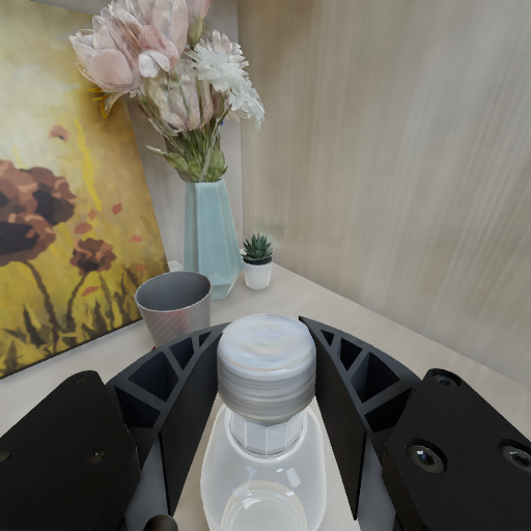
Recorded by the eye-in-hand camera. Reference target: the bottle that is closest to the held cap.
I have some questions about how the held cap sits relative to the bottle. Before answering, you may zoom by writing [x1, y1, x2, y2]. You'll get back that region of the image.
[160, 340, 330, 510]
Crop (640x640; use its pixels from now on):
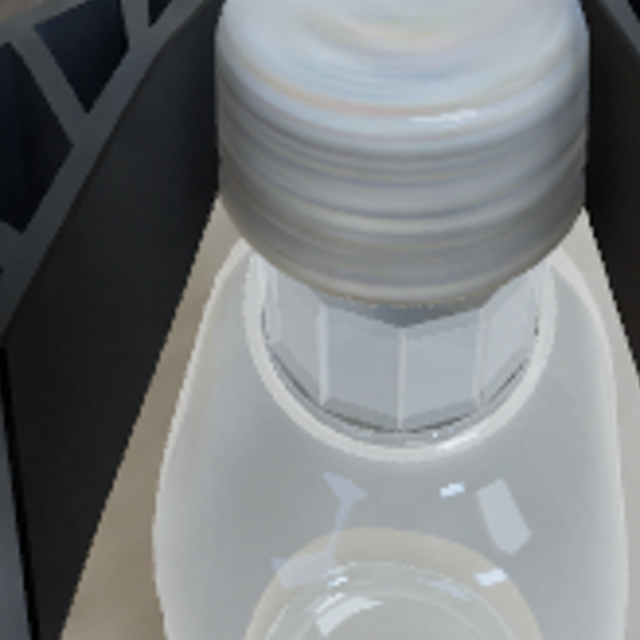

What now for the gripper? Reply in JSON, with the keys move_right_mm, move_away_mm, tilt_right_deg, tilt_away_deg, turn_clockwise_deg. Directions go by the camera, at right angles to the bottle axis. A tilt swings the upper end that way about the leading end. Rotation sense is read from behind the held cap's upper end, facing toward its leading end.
{"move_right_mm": 0.1, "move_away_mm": 1.9, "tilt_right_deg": 1, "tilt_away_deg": -9, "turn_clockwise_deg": 0}

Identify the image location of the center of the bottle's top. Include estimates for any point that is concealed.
[403, 186]

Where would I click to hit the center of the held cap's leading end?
[403, 145]

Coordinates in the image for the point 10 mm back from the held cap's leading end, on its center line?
[403, 70]

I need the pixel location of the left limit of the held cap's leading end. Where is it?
[218, 143]

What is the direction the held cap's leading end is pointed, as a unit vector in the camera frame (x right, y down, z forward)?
[0.01, 0.94, 0.33]

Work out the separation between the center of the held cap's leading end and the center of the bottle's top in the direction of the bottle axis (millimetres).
9.4

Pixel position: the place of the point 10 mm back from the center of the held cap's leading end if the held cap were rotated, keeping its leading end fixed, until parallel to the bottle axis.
[405, 81]

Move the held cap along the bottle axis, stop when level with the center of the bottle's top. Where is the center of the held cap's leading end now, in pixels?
[402, 200]

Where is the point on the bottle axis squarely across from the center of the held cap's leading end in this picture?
[404, 131]
